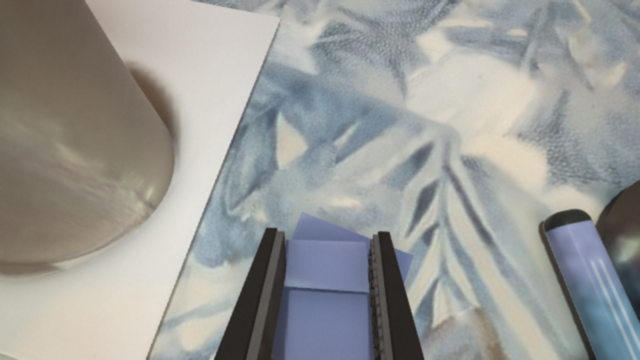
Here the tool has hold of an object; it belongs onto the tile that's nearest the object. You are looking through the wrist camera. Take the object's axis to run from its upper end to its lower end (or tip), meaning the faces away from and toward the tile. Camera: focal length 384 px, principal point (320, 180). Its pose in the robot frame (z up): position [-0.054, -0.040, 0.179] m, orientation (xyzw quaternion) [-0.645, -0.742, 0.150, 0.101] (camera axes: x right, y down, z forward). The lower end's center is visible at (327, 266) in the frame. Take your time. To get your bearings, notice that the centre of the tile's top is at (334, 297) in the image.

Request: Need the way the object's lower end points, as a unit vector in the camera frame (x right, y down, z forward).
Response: [0.04, 0.33, 0.94]

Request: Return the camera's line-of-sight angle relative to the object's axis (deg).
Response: 7°

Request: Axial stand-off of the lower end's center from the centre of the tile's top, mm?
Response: Unclear from nearly end-on: about 3 to 22 mm. A look from the side would settle it.

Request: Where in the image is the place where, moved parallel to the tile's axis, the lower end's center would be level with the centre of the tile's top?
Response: (328, 269)

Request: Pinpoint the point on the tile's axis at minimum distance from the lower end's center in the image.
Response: (334, 296)

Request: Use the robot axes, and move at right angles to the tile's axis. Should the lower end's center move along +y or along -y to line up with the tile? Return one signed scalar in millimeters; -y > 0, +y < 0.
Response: -4.2

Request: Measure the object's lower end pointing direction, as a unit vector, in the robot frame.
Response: [-0.02, -0.01, -1.00]

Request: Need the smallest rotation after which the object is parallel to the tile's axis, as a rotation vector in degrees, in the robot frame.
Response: [0, -1, 0]

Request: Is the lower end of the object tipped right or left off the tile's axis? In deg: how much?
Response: Can't tell exactly from this view: somewhere between 5° left and 30° right. I'd look again from closer, or from another side.

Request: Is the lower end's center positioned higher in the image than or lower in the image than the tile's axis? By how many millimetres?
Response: Higher, 12.3 mm

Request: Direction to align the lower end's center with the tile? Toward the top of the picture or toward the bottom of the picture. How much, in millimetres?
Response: Down, 12.3 mm

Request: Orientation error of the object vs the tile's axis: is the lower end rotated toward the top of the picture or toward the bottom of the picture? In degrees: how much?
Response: Unclear from this view: somewhere between 14° up and 20° down. A closer look or another angle would help.
